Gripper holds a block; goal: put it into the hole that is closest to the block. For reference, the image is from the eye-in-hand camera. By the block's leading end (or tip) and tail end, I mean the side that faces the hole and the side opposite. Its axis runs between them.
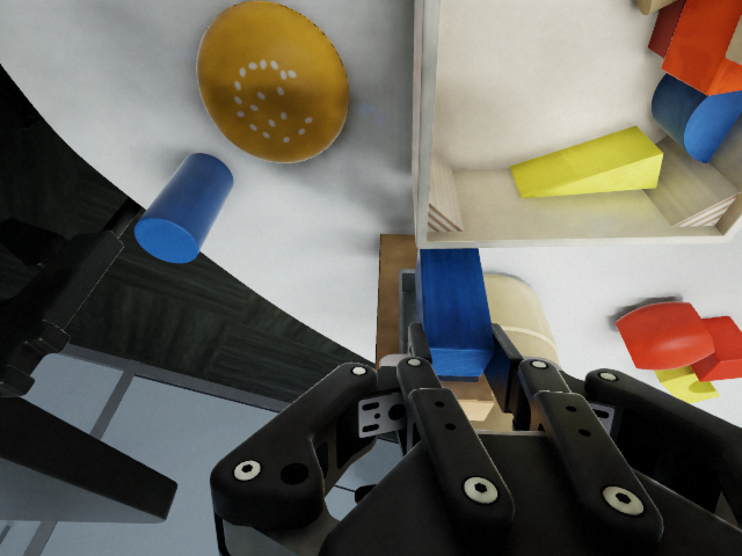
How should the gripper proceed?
Swing the block's tail end 7 deg away from the camera, pivoting on its leading end. Shift the block 5.7 mm left and 2.4 mm away from the camera. Then slide it straight in.
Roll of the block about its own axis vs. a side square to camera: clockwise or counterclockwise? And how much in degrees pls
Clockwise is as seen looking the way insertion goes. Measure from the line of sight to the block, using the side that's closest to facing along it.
Counterclockwise, 19 deg
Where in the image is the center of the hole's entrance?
(433, 318)
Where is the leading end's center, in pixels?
(444, 319)
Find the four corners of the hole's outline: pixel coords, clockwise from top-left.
(401, 272), (458, 275), (473, 375), (403, 372)
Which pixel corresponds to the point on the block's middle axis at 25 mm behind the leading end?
(452, 293)
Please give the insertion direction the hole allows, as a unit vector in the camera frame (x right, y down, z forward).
[-0.01, 0.68, 0.74]
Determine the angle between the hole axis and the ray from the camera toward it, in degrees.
38 deg
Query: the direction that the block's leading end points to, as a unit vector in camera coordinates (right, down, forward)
[0.02, 0.58, 0.81]
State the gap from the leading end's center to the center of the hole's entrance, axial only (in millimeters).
4.2 mm
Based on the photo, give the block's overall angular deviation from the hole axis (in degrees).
7 deg
